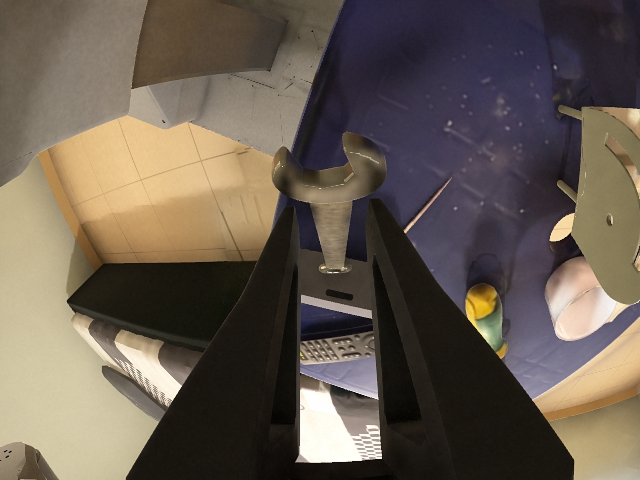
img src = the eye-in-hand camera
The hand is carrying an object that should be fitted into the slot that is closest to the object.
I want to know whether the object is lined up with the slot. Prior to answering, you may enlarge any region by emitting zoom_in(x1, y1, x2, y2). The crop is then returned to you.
zoom_in(220, 150, 390, 320)
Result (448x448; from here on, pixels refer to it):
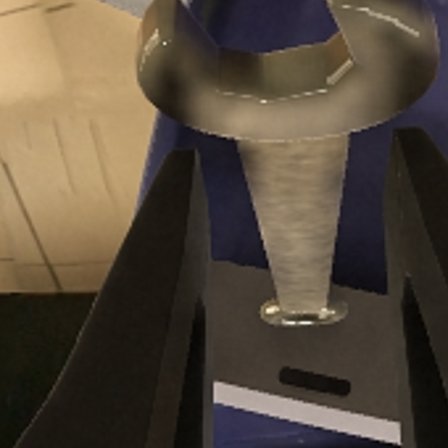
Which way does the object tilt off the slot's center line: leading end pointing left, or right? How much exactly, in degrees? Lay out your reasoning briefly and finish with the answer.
Leading end at (304, 318)
50 mm back along its center line: (301, 265)
If it were straight, that would be at (299, 195)
The difference has a component of 0.0 px left
At about 6.33 px/mm, that's 0.0 / 6.33 = 0.0 mm
Its rear end leans asin(0.0 / 50) = 0° that way
Answer: 0 degrees
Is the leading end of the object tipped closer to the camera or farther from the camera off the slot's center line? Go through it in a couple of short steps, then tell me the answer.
Leading end at (304, 318)
50 mm back along its center line: (301, 265)
If it were straight, that would be at (299, 195)
The difference has a component of 65.1 px closer to the camera
At about 5.48 px/mm, that's 65.1 / 5.48 = 11.9 mm
Its rear end leans asin(11.9 / 50) = 14° that way, so its leading end points farther from the camera
Answer: Farther
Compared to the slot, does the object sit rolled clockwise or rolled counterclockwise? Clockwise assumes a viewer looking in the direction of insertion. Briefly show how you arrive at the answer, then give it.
Across its leading end, its midline runs from (281, 319) to (326, 317)
Matched to the slot, that would run from (282, 313) to (326, 323)
So it's rolled about 16° counterclockwise
Answer: Counterclockwise
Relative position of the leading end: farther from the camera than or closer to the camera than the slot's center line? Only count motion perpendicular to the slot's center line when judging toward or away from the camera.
Farther
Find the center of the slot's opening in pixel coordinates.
(314, 381)
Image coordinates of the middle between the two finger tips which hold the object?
(294, 171)
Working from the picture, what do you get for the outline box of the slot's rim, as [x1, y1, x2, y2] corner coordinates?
[278, 367, 351, 396]
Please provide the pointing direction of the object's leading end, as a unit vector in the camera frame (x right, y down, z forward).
[0.06, 0.27, 0.96]
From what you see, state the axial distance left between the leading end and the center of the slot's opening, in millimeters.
30.2
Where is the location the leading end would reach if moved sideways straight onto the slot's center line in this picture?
(314, 338)
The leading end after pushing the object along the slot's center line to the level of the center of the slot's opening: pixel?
(306, 364)
